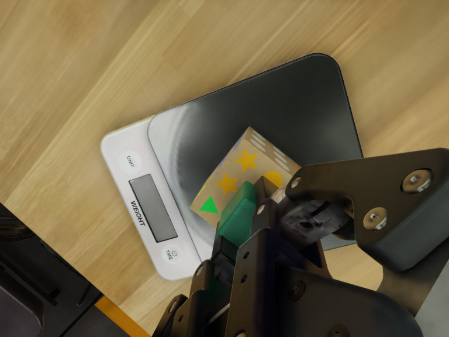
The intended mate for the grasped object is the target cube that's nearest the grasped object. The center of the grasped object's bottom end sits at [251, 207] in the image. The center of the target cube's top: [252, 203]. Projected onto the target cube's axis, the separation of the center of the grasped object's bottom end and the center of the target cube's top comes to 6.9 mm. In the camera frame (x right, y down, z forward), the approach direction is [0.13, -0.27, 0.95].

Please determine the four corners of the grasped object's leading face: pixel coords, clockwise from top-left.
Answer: [245, 178], [283, 203], [256, 235], [220, 212]
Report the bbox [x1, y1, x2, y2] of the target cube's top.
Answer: [188, 138, 320, 261]
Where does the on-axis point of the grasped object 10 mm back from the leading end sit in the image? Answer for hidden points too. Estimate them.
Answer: [251, 216]
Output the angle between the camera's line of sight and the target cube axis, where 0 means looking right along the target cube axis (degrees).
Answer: 23
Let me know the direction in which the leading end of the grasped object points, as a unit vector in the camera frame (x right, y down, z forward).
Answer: [0.09, -0.31, 0.95]
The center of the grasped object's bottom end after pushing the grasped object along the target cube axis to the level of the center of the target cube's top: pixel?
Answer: [251, 203]
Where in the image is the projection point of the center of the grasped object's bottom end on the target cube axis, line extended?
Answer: [251, 208]
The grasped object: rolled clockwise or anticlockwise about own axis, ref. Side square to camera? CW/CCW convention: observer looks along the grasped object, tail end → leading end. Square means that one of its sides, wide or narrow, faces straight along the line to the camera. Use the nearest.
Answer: Clockwise
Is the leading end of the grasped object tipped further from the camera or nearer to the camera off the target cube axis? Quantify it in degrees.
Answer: 2° nearer
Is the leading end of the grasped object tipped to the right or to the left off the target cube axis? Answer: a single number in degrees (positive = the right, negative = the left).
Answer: -3
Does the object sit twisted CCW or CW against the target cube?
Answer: It sits twisted 4° CCW.
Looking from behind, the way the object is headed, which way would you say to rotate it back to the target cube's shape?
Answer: Clockwise.
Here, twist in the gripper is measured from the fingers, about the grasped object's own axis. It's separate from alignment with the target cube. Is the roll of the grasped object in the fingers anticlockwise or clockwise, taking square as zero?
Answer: Anticlockwise
